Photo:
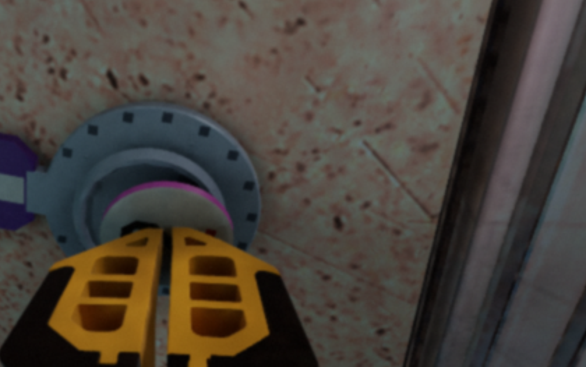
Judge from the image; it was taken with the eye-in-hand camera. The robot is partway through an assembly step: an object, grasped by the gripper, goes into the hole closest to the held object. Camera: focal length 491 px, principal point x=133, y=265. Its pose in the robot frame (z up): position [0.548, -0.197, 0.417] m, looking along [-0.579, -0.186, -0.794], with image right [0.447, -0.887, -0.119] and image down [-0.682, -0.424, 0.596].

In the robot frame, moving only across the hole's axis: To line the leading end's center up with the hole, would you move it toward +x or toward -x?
-x
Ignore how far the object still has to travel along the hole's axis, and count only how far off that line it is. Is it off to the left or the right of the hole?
right
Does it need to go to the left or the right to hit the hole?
left
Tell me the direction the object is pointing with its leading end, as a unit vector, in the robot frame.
[0.14, 0.09, -0.99]
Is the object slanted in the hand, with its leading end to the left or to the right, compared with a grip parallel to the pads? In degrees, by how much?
Can't tell exactly from this view: probably between 7° left and 21° right. I'd look again from closer, or from another side.
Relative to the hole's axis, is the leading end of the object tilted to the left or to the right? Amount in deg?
2° left
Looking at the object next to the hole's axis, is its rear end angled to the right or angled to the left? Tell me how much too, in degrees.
2° right
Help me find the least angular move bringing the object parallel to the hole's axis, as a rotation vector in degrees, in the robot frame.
[-5, 8, 0]
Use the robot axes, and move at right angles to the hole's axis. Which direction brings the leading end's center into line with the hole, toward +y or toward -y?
+y
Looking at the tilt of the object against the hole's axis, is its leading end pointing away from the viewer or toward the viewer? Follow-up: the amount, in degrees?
9° toward
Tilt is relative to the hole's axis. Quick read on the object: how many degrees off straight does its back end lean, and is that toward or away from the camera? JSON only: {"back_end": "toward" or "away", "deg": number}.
{"back_end": "away", "deg": 9}
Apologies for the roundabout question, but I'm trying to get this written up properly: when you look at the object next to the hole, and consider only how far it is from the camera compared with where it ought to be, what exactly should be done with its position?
Move it farther from the camera
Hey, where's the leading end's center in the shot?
x=166, y=234
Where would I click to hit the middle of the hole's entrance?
x=147, y=226
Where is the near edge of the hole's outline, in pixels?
x=155, y=166
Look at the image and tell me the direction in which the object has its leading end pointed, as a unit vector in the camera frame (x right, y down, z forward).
[0.10, -0.72, 0.69]
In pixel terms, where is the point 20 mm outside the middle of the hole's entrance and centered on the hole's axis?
x=140, y=263
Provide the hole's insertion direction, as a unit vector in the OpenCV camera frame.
[0.12, -0.60, 0.79]
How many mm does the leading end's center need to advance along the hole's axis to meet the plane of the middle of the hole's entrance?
7 mm
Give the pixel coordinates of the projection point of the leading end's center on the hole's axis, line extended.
x=145, y=238
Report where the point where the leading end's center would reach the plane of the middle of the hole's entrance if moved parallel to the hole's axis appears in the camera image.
x=167, y=222
